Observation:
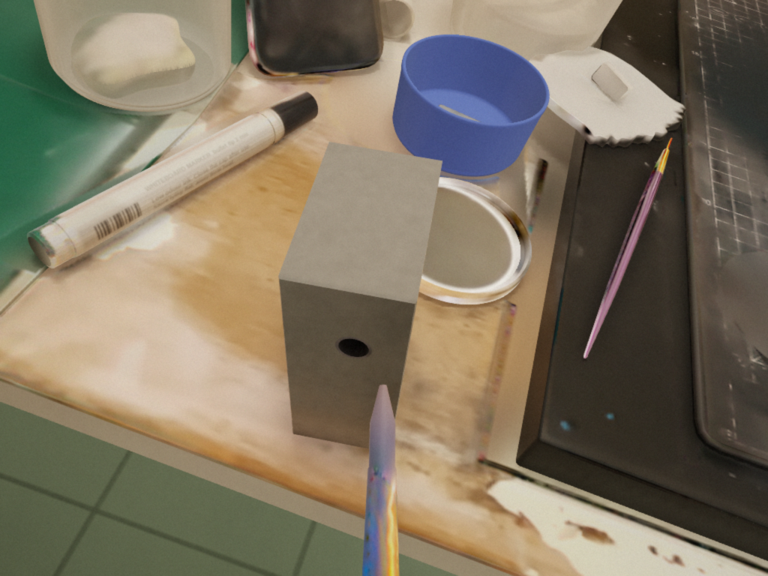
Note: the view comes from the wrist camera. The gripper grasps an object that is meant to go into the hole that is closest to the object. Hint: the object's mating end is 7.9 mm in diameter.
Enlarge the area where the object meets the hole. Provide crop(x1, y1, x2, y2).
crop(260, 260, 510, 510)
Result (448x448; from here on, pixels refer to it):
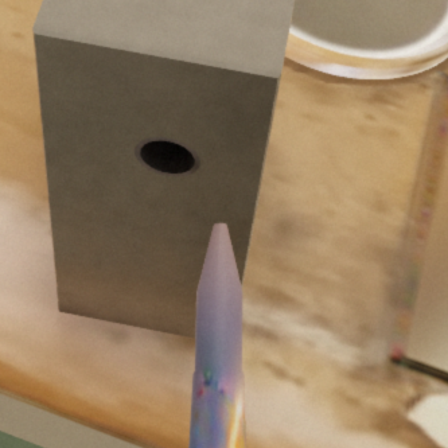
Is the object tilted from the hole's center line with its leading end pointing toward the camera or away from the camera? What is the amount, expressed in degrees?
toward, 13°
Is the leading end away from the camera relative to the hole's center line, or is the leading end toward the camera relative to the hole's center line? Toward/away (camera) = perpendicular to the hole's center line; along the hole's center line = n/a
away
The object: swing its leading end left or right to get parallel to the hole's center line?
right
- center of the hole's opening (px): [167, 157]
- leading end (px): [220, 224]
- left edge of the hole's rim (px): [139, 151]
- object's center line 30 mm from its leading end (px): [218, 436]
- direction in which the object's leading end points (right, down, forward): [0.01, -0.90, 0.43]
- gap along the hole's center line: 9 mm
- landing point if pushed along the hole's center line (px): [230, 177]
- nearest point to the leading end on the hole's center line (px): [155, 204]
